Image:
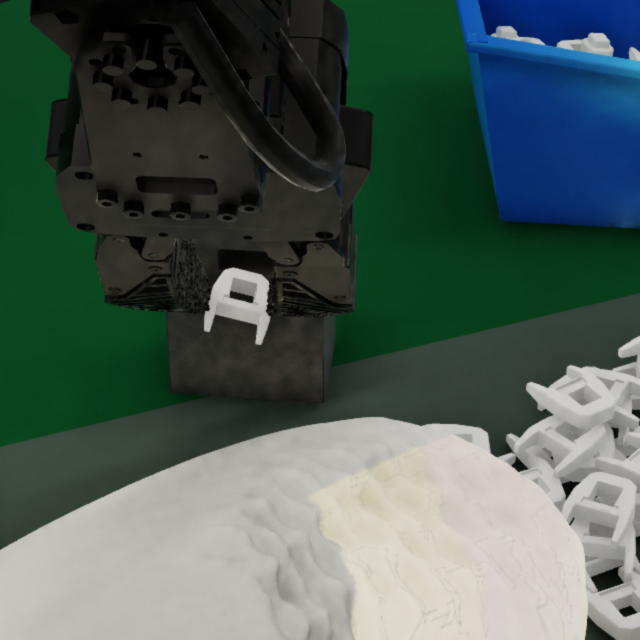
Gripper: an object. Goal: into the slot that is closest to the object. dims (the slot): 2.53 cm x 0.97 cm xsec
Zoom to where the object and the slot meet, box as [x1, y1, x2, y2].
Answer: [190, 230, 340, 380]
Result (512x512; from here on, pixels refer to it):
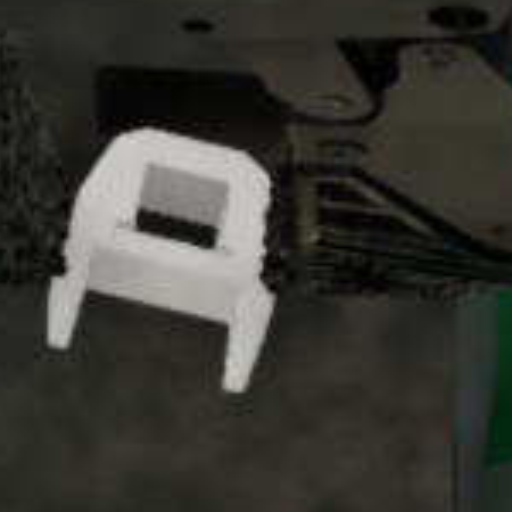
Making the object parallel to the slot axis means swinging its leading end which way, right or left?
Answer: right
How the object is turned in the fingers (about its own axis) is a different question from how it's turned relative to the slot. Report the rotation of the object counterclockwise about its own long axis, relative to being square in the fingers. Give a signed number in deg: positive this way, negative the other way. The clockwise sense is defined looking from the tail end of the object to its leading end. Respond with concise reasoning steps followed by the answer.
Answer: Across its leading end, its midline runs from (124, 143) to (256, 177)
Square in the fingers, that would run from (123, 155) to (258, 165)
So it's rolled about 14° clockwise
=> -14
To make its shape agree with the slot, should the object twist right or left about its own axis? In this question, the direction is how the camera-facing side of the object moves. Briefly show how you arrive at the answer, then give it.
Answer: Across its leading end, its midline runs from (124, 143) to (256, 177)
Matched to the slot, that would run from (123, 155) to (258, 164)
So it's rolled about 15° right
=> left
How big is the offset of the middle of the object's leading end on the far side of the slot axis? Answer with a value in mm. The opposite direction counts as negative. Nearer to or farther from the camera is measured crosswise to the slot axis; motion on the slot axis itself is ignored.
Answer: +4.0
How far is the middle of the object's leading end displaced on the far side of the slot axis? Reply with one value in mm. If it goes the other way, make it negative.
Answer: +4.0
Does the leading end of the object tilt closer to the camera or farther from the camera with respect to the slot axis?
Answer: closer
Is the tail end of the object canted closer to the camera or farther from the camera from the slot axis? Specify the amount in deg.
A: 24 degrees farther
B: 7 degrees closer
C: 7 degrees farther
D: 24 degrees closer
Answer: C
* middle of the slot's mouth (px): (211, 109)
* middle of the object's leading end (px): (190, 160)
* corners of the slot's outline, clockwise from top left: (93, 64), (327, 78), (328, 153), (96, 139)
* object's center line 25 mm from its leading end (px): (157, 316)
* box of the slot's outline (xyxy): [93, 64, 328, 153]
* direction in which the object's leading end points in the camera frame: [0.11, -0.67, 0.73]
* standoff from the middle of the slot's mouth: 4.5 mm
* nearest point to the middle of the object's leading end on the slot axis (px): (205, 132)
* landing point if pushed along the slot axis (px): (196, 137)
